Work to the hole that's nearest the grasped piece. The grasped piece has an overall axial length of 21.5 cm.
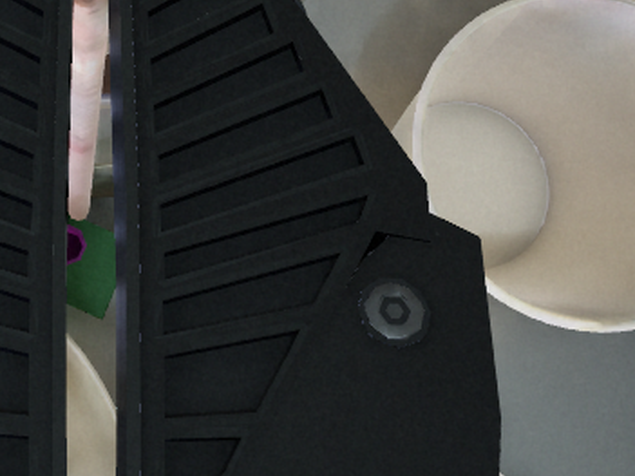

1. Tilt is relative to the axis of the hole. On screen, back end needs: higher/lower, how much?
Lower, 4°
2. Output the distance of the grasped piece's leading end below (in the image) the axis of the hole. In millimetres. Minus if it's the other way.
-9
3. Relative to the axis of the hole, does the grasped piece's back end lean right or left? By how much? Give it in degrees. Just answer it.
right, 1°
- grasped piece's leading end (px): (78, 210)
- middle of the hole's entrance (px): (66, 244)
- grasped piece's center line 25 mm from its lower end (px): (79, 197)
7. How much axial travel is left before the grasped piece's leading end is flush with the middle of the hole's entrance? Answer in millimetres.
Hard to tell from nearly end-on: roughly 0 to 23 mm. A side view would help.
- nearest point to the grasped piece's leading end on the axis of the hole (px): (65, 243)
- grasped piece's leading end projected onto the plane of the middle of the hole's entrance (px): (78, 211)
